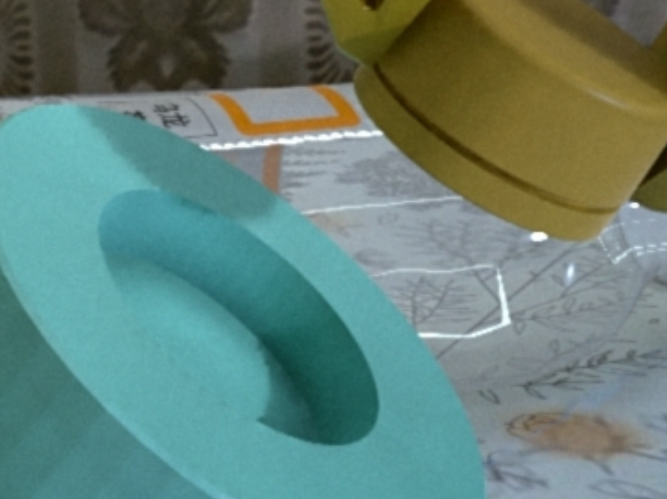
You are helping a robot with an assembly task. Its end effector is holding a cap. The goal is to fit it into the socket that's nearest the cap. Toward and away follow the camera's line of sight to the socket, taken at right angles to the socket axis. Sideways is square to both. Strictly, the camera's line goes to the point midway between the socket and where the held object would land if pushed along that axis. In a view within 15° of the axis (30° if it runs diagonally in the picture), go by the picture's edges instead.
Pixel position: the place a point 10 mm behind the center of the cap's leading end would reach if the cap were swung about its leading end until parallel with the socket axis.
[538, 79]

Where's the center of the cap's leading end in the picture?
[476, 150]

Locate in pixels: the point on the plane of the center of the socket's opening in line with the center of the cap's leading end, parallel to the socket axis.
[327, 319]

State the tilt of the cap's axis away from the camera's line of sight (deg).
71

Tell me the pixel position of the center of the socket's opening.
[240, 310]

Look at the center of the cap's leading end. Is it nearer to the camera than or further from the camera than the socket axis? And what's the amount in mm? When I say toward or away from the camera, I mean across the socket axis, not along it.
12.9 mm further

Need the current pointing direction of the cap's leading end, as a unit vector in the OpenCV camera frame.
[-0.44, 0.82, 0.37]

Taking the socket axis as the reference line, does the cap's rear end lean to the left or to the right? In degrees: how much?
7 degrees left
